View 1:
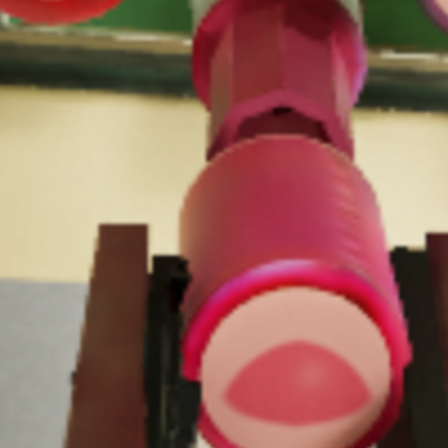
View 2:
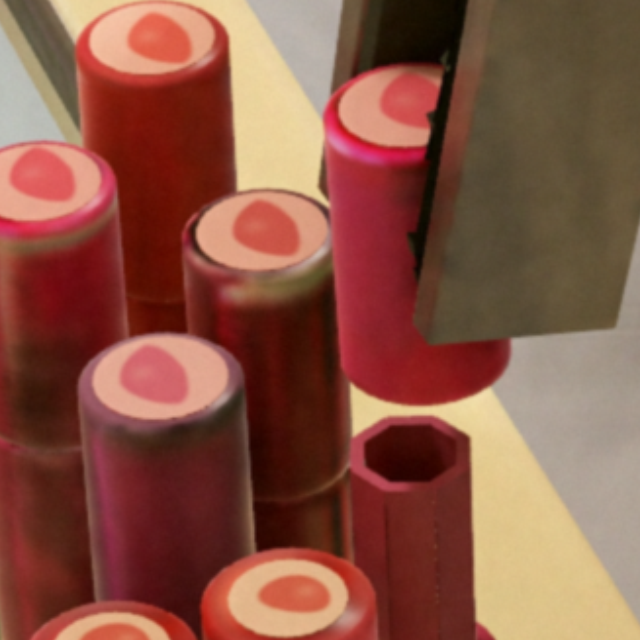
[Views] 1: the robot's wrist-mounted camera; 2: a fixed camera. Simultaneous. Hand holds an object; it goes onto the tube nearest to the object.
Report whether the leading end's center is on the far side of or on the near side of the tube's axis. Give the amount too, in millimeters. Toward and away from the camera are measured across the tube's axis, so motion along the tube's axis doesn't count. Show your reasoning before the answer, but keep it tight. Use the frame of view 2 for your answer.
View 2: leading end at [426, 357], tube at [409, 452]
View 1: leading end at [280, 229], tube at [282, 159]
Let g be the gap along the axis, d the offset away from view 2's camera, and s the offset to the right in view 2
s ≈ 2.0 mm
In view 2 it looks 9.3 mm out along the axis: 0.78 g + 0.63 d = 9.3
In view 1 it looks -0.3 mm across the axis (right is positive): 0.91 d - 0.41 s = -0.3
Solving: g = 11.5 mm, d = 0.6 mm
Answer: 0.6 mm to the far side
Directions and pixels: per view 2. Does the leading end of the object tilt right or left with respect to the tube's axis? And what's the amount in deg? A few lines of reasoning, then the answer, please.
Leading end at [426, 357]
30 mm back along its center line: [410, 107]
If it were straight, that would be at [416, 111]
The difference has a component of 5.9 px left
At about 10.44 px/mm, that's 5.9 / 10.44 = 0.6 mm
Its back end leans asin(0.6 / 30) = 1° that way, so its leading end points right
Answer: 1° right
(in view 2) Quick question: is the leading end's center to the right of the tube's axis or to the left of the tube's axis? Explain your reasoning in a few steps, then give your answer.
Leading end at [426, 357], tube at [409, 452]
Gap along the axis ≈ 11.5 mm
Pushed straight on, it lands at [429, 448]
Its miss has a component of 20.0 px right
Scale that way ≈ 9.99 px/mm
Offset = 20.0 / 9.99 = 2.0 mm
Answer: Right
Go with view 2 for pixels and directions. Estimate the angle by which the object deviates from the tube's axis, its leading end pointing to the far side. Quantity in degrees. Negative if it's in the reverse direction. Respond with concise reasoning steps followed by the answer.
Leading end at [426, 357]
30 mm back along its center line: [410, 107]
If it were straight, that would be at [416, 111]
The difference has a component of 4.3 px to the far side
At about 6.03 px/mm, that's 4.3 / 6.03 = 0.7 mm
Its back end leans asin(0.7 / 30) = 1° that way, so its leading end points to the near side
Answer: -1
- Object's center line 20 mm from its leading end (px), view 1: [290, 322]
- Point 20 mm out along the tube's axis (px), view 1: [284, 243]
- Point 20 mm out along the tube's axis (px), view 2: [403, 294]
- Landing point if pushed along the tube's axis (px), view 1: [279, 181]
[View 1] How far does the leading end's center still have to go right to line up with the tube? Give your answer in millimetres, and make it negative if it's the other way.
0.3
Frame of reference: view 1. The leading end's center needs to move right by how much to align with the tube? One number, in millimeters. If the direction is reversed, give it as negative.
0.3
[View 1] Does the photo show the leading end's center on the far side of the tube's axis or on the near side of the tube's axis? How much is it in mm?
2.1 mm to the far side
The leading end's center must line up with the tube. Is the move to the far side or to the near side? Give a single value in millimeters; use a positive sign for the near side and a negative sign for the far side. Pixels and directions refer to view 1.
2.1
